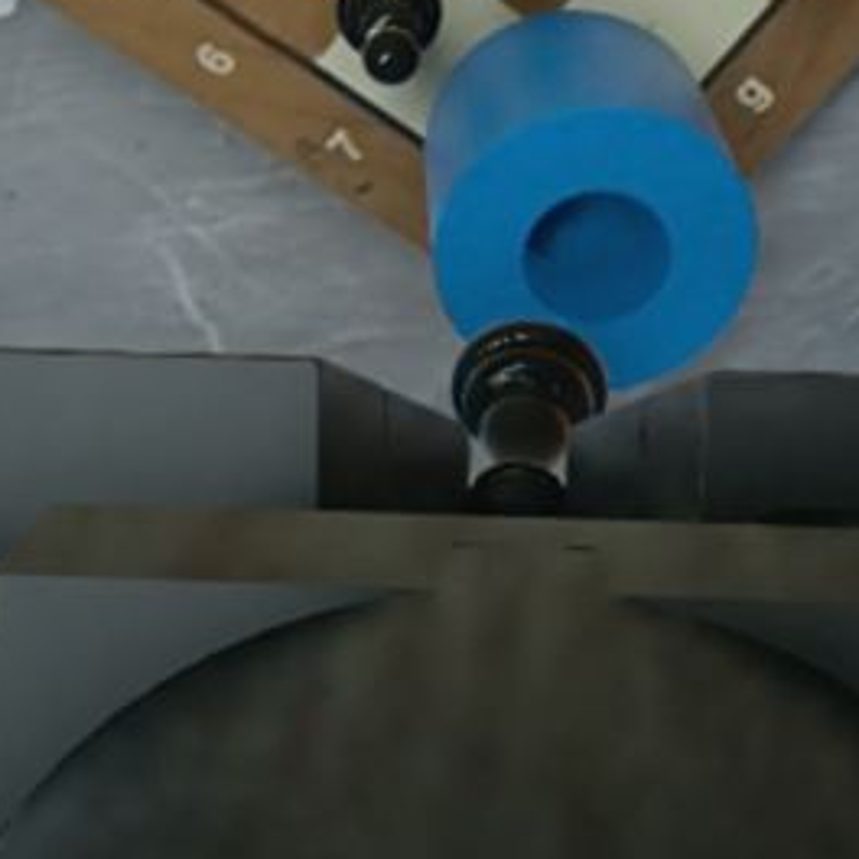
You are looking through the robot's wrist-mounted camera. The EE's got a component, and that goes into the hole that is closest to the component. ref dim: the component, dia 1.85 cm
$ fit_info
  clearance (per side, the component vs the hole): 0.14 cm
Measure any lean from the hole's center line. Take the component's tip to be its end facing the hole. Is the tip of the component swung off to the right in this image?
Yes.
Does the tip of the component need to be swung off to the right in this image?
No.
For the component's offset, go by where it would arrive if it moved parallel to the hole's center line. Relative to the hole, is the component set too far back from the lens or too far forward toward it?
Too far forward toward the lens, 9.3 mm.
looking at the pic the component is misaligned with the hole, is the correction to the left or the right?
to the right
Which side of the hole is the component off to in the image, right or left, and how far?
Left, 11.7 mm
